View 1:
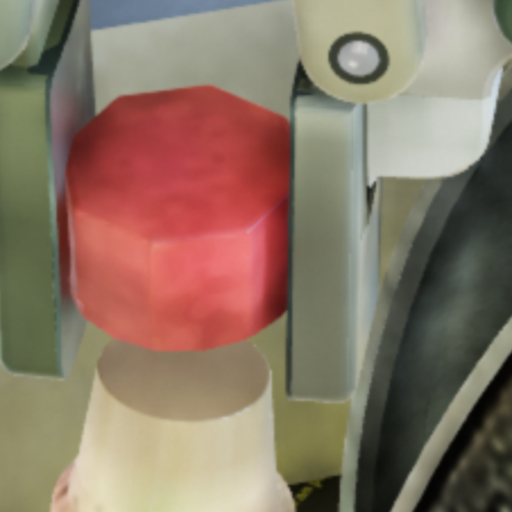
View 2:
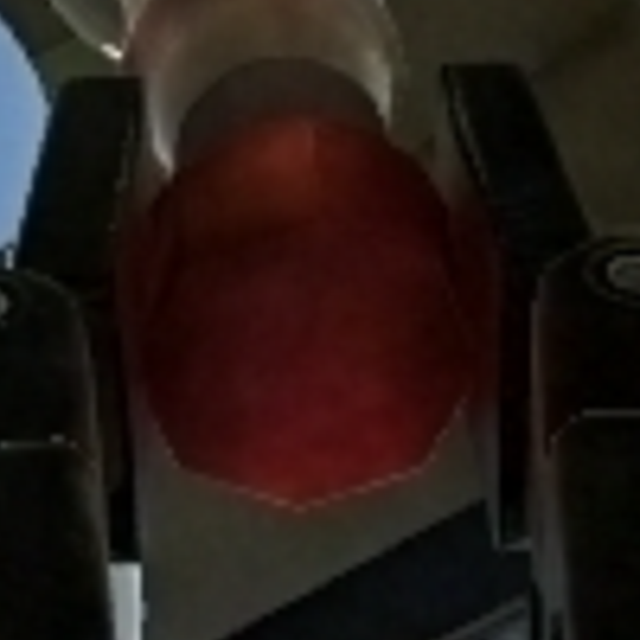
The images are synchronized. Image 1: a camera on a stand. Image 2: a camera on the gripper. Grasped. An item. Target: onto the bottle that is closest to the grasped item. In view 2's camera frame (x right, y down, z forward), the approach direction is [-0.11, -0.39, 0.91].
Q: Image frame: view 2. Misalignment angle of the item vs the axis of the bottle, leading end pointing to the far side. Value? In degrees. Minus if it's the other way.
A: -6

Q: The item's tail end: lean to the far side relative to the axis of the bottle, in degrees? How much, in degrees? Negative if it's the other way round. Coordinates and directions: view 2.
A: 6

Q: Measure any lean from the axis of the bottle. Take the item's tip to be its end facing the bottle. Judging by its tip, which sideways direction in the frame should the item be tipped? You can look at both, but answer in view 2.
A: Left

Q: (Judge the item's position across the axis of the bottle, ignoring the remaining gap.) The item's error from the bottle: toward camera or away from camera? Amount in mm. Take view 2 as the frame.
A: Away from camera, 2.3 mm.
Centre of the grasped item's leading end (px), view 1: x=185, y=270
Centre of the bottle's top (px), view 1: x=184, y=369
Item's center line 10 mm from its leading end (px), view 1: x=182, y=195
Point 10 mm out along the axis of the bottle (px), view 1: x=189, y=291
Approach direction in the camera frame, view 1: [-0.05, 0.82, 0.57]
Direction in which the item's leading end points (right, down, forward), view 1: [0.03, 0.75, 0.66]
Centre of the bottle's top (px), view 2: x=283, y=160
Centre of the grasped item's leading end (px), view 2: x=297, y=259
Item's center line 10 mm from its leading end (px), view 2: x=303, y=333
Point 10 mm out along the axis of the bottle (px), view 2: x=295, y=208
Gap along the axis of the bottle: 14.1 mm
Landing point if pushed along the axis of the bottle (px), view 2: x=280, y=187
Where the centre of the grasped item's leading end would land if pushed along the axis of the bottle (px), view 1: x=177, y=382
